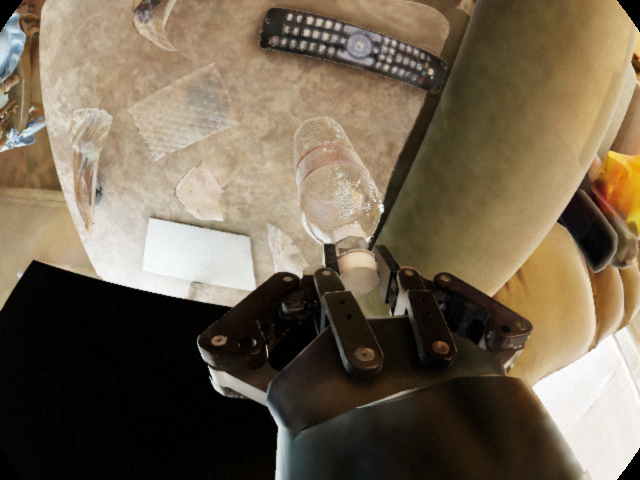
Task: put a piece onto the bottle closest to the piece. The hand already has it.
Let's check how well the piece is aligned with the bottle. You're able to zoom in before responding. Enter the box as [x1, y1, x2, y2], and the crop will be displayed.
[300, 200, 400, 300]
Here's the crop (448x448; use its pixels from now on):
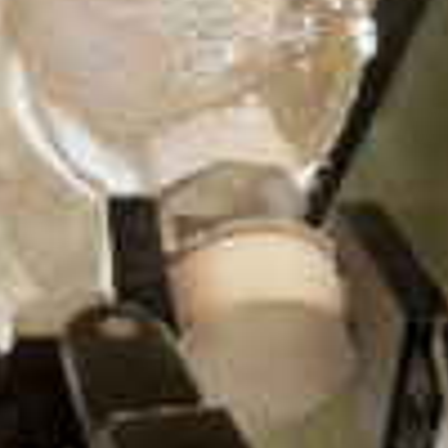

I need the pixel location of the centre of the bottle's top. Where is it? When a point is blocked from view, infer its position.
[226, 221]

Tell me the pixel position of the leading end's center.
[243, 298]

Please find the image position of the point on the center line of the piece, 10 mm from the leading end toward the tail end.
[257, 348]

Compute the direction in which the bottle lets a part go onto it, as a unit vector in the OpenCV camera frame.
[-0.10, -0.68, 0.73]

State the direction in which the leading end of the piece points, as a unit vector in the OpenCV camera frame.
[-0.09, -0.62, 0.78]

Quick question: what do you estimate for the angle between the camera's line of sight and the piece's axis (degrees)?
46

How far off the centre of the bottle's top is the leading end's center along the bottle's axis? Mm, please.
10.6 mm

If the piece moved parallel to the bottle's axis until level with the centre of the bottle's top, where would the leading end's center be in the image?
[230, 245]

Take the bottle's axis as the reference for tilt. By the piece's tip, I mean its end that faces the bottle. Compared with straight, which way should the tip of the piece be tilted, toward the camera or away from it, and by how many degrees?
Toward the camera, 5°

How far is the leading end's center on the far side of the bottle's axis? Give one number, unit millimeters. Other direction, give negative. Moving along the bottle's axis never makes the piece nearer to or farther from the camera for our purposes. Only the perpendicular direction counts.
5.1
